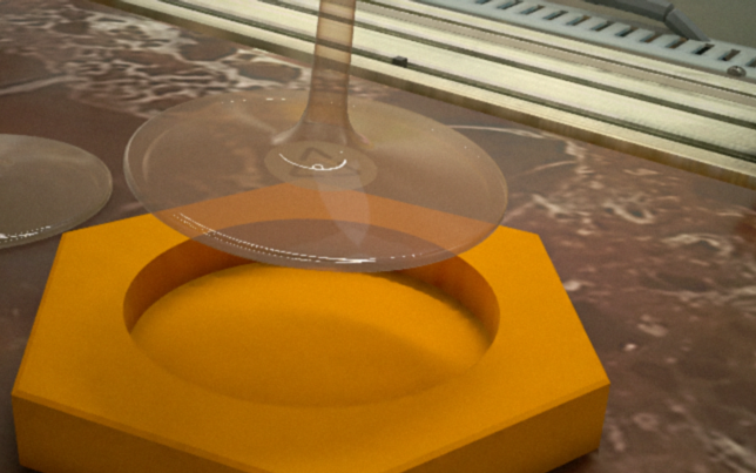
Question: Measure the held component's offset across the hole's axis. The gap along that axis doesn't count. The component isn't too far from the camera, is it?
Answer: No, it isn't.

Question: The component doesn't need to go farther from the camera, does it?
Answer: Yes, it does.

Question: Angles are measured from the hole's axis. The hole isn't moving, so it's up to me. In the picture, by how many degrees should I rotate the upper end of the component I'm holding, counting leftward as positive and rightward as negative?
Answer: 3.8°

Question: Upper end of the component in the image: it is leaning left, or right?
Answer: right

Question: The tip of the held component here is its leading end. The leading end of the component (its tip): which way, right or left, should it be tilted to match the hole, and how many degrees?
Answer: Right, 3.8°

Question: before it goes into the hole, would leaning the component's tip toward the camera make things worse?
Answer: no

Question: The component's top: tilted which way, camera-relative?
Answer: Toward the camera.

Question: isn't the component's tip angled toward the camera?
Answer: no
